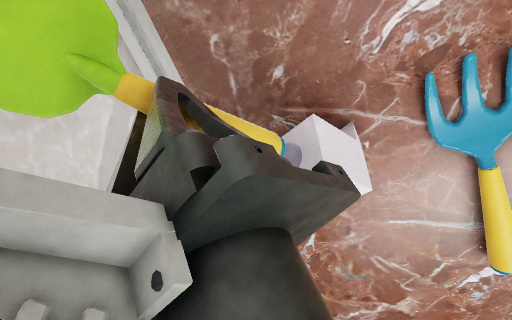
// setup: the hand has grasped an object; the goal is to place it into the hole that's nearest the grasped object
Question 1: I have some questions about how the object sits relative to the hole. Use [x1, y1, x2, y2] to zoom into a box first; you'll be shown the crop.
[170, 60, 330, 220]
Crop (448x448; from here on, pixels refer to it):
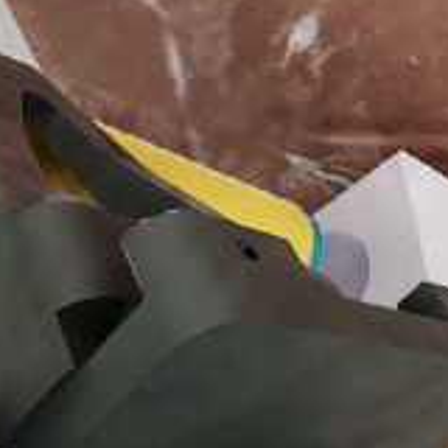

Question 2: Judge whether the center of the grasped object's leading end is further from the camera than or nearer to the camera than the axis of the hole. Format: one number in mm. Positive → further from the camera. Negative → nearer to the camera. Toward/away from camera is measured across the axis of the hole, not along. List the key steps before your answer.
Leading end at (286, 264), hole at (326, 284)
Gap along the axis ≈ 10.8 mm
Pushed straight in, it lands at (318, 278)
Its miss has a component of 9.6 px further from the camera
Scale that way ≈ 2.57 px/mm
Offset = 9.6 / 2.57 = 3.7 mm
Answer: +3.7

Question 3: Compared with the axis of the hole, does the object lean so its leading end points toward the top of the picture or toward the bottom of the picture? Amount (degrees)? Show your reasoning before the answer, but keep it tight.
Leading end at (286, 264)
50 mm back along its center line: (113, 185)
If it were straight, that would be at (112, 186)
The difference has a component of 1.6 px toward the top of the picture
At about 4.77 px/mm, that's 1.6 / 4.77 = 0.3 mm
Its rear end leans asin(0.3 / 50) = 0° that way
Answer: 0°

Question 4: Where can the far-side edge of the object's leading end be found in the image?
(257, 251)

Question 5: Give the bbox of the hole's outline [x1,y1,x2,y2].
[286, 230, 369, 340]

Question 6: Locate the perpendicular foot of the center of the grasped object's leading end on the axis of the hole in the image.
(294, 270)
